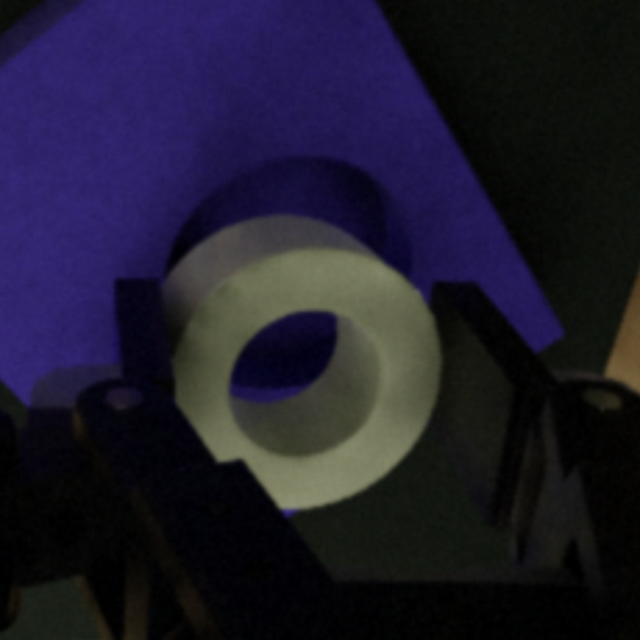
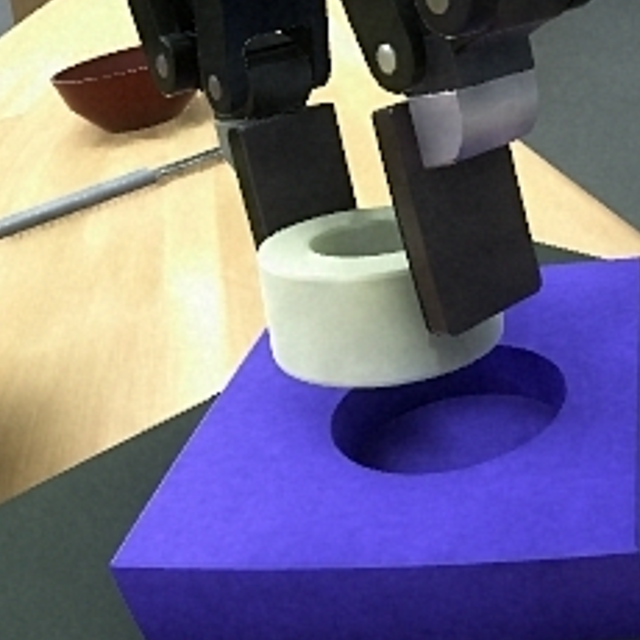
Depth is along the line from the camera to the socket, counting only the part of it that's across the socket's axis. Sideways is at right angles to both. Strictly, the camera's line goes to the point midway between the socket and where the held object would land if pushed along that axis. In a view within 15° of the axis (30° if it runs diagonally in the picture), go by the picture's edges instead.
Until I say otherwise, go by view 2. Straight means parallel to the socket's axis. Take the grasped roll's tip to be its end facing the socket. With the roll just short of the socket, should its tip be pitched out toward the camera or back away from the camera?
Back away from the camera

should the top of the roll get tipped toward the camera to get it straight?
yes

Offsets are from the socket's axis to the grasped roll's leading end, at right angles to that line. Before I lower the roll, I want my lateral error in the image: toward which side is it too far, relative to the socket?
The left.

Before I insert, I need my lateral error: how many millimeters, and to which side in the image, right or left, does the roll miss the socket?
7.9 mm, left

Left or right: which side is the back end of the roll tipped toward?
Right
